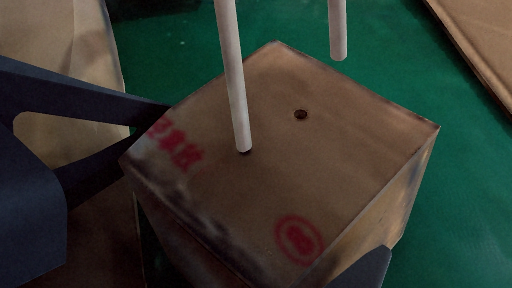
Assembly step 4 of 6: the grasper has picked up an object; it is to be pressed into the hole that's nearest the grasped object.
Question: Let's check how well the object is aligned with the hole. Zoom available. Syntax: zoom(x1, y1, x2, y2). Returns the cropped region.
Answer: zoom(260, 0, 410, 150)
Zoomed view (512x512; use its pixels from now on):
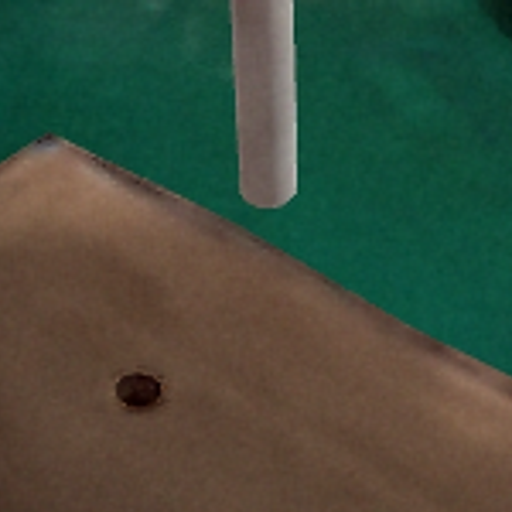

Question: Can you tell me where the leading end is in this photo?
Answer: [268, 196]

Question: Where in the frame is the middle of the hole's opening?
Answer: [138, 389]

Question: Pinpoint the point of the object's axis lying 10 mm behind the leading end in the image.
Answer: [265, 95]

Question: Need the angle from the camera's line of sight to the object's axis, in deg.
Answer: 53°

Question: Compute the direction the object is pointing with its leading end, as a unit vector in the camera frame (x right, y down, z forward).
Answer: [0.16, 0.67, 0.72]

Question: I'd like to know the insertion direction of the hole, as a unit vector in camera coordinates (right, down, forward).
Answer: [0.03, 0.65, 0.76]

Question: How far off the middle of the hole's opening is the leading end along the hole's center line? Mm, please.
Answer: 22.3 mm

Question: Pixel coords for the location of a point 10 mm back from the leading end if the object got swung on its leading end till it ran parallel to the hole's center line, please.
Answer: [282, 96]

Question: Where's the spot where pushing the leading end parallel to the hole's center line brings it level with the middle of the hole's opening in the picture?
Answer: [244, 381]

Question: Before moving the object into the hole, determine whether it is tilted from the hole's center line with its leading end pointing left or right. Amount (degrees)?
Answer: Right, 8°

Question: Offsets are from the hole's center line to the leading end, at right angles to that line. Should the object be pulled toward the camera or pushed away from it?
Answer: pulled

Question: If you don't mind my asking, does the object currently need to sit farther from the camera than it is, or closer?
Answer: closer
